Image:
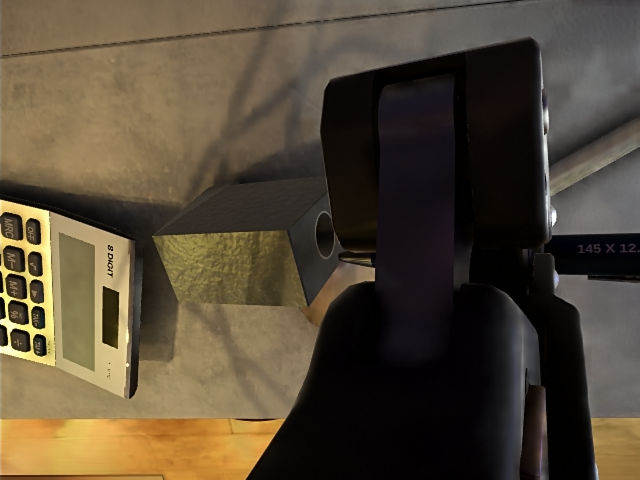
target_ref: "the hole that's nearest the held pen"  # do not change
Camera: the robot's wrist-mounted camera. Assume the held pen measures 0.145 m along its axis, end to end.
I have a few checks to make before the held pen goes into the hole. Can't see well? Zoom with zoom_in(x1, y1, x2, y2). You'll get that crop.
zoom_in(250, 170, 410, 330)
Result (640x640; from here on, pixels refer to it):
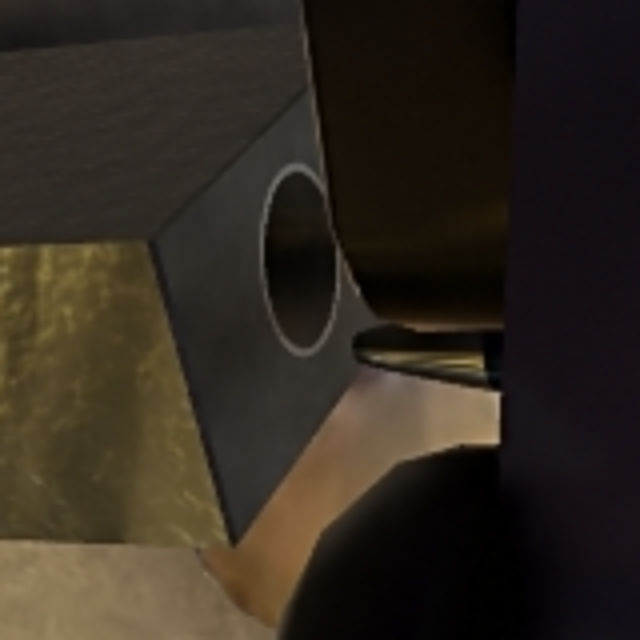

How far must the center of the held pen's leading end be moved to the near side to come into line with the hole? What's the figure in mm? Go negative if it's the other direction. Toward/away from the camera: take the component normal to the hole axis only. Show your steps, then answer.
Leading end at (358, 347), hole at (301, 260)
Gap along the axis ≈ 4.5 mm
Pushed straight in, it lands at (315, 348)
Its miss has a component of 11.1 px to the far side
Scale that way ≈ 4.5 px/mm
Offset = 11.1 / 4.5 = 2.5 mm
Answer: 2.5

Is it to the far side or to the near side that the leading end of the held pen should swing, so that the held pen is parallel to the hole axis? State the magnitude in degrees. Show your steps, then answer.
If it were straight, the held pen would be seen about 66° from end-on
It's seen about 65° from end-on
Its back end leans 66 - 65 = 1° to the near side, so its leading end points to the far side
Answer: 1° to the near side

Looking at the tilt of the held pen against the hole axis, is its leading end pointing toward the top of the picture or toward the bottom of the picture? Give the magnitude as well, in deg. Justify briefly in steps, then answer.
Leading end at (358, 347)
10 mm back along its center line: (458, 346)
If it were straight, that would be at (458, 346)
The difference has a component of 0.1 px toward the bottom of the picture
At about 10.92 px/mm, that's 0.1 / 10.92 = 0.0 mm
Its back end leans asin(0.0 / 10) = 0° that way
Answer: 0°

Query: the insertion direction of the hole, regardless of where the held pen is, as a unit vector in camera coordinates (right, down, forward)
[-0.90, 0.03, 0.44]

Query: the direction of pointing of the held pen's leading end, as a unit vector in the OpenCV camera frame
[-0.89, 0.03, 0.45]
